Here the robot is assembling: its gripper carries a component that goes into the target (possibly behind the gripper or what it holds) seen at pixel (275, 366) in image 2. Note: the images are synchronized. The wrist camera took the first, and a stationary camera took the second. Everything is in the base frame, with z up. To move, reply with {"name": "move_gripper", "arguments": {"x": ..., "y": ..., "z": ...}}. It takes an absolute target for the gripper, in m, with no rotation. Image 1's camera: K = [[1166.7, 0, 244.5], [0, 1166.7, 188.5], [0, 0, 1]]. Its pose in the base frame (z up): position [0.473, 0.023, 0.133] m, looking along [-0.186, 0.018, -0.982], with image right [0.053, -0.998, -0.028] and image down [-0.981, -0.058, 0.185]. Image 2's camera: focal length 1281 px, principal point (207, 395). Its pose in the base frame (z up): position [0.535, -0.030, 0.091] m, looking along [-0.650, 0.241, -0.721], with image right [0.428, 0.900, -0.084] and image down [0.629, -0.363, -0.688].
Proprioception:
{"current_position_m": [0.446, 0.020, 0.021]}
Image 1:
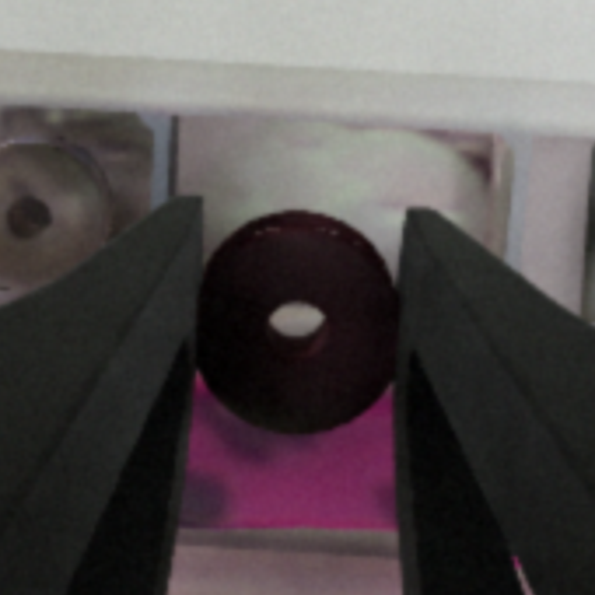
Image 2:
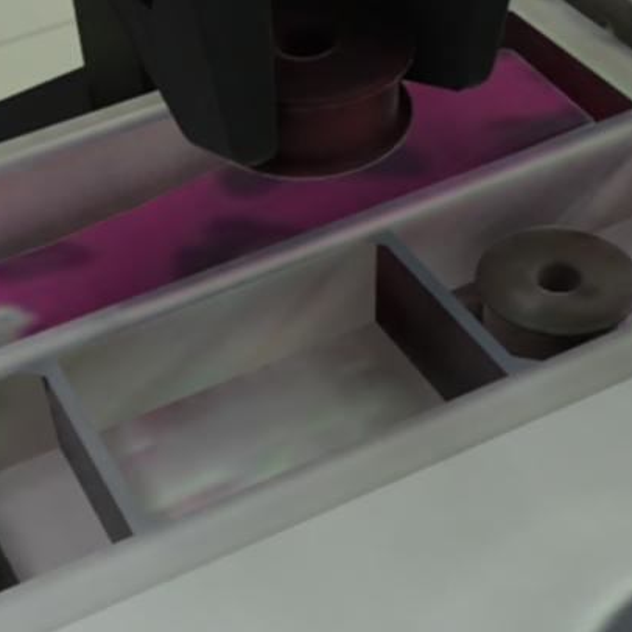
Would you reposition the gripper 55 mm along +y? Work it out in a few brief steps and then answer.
Now at [0.446, 0.020, 0.021]
Move by [0.000, 0.055, 0.000]
x: 0.446 + 0.000 = 0.446
y: 0.020 + 0.055 = 0.075
z: 0.021 + 0.000 = 0.021
So: {"name": "move_gripper", "arguments": {"x": 0.446, "y": 0.075, "z": 0.021}}
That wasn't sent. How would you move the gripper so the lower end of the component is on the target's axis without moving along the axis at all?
{"name": "move_gripper", "arguments": {"x": 0.447, "y": 0.014, "z": 0.021}}
